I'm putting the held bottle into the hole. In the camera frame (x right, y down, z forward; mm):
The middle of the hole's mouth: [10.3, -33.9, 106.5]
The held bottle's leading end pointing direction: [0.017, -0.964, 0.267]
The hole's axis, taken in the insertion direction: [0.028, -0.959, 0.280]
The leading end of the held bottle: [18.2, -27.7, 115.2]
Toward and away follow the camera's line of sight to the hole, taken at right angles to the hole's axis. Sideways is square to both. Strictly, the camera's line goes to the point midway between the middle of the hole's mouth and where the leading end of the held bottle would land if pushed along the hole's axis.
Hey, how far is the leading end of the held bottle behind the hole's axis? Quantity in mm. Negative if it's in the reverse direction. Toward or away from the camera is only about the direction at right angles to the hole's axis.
11.0
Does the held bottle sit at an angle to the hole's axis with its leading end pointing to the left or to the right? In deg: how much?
1° left
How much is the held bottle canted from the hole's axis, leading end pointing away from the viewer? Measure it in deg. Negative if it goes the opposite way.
-1
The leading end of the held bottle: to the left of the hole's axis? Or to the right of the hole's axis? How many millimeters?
6.6 mm right
